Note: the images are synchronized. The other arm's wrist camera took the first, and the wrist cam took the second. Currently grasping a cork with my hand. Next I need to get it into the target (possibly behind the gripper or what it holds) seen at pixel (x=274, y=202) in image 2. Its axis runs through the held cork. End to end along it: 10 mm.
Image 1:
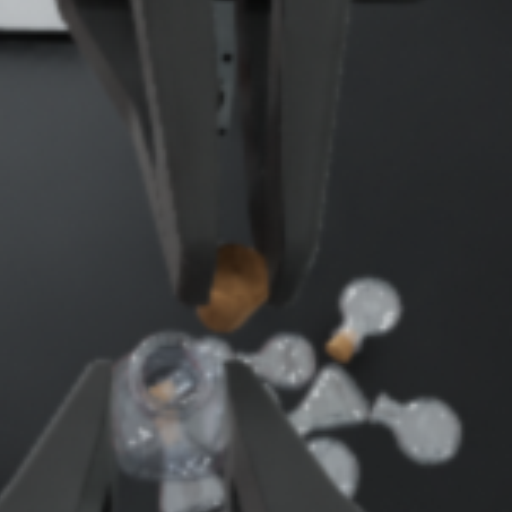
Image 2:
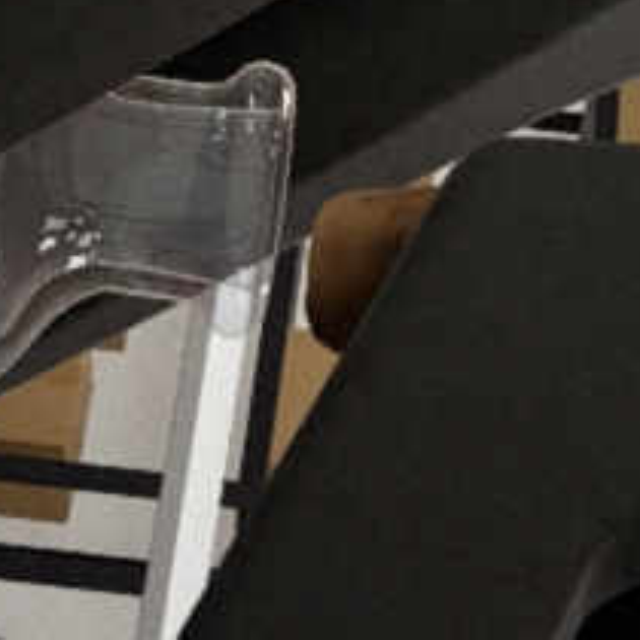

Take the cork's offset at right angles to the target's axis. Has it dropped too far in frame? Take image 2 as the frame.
Yes
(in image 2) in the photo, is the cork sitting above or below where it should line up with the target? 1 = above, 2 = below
2
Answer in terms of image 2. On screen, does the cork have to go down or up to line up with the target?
Up
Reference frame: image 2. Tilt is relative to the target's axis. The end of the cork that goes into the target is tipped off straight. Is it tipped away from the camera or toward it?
away
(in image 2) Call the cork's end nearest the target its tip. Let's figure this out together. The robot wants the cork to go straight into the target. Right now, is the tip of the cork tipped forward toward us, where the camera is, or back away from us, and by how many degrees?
Back away from us, 14.0 degrees.
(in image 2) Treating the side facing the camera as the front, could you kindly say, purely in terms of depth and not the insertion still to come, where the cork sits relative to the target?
In front of it
